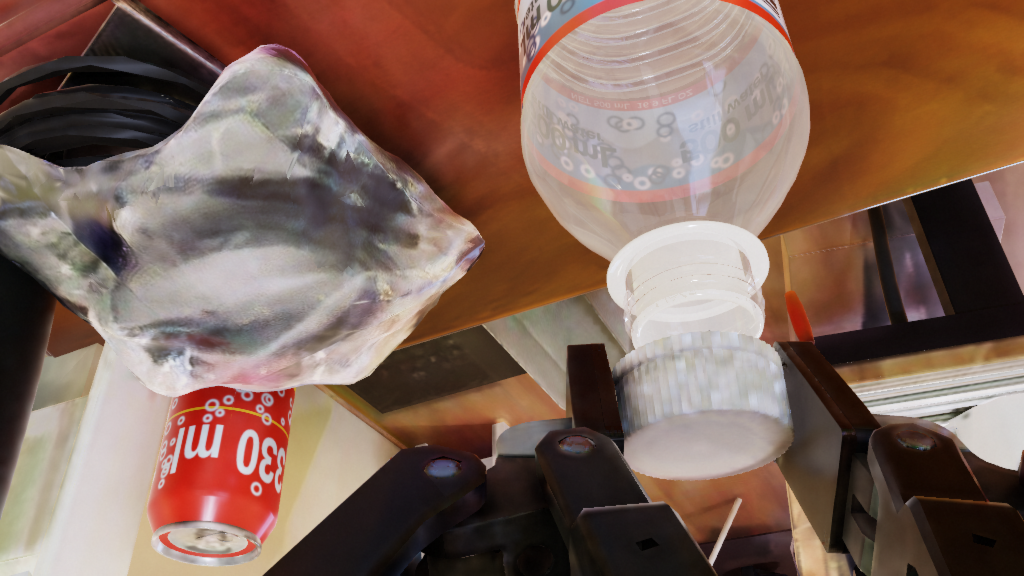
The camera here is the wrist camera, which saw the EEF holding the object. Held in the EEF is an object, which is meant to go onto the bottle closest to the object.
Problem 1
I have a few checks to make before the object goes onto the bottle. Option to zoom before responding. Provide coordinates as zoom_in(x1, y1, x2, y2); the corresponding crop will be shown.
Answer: zoom_in(540, 170, 850, 480)
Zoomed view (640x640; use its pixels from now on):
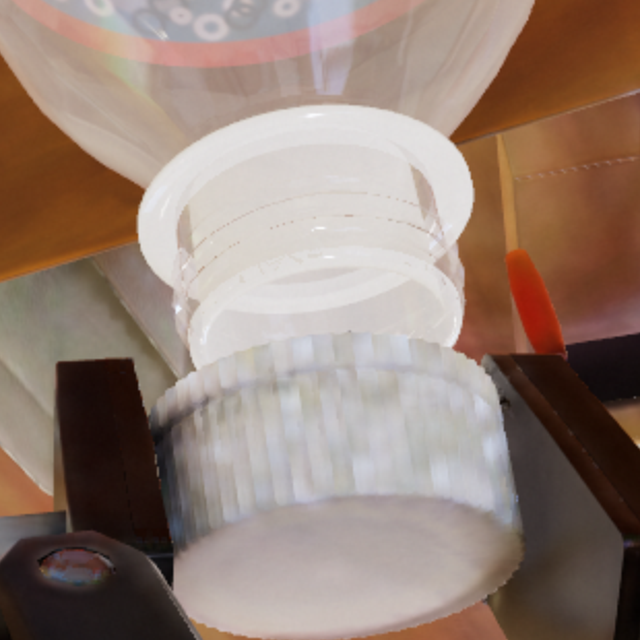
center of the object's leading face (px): (317, 419)
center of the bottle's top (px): (325, 338)
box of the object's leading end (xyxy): [143, 327, 497, 498]
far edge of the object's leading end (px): (331, 495)
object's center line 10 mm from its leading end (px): (334, 524)
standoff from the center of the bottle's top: 11.4 mm
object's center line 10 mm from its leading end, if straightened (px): (334, 522)

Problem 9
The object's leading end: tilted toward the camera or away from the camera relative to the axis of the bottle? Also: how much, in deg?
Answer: toward, 2°

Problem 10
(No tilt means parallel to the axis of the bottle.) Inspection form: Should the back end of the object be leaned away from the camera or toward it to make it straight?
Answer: The back end should be leaned 2° toward the camera.

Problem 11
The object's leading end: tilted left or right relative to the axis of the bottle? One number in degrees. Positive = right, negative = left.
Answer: 0

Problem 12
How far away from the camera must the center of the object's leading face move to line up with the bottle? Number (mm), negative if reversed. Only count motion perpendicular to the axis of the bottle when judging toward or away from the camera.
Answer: +5.2
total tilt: 2°
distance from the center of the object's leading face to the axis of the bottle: 5.5 mm
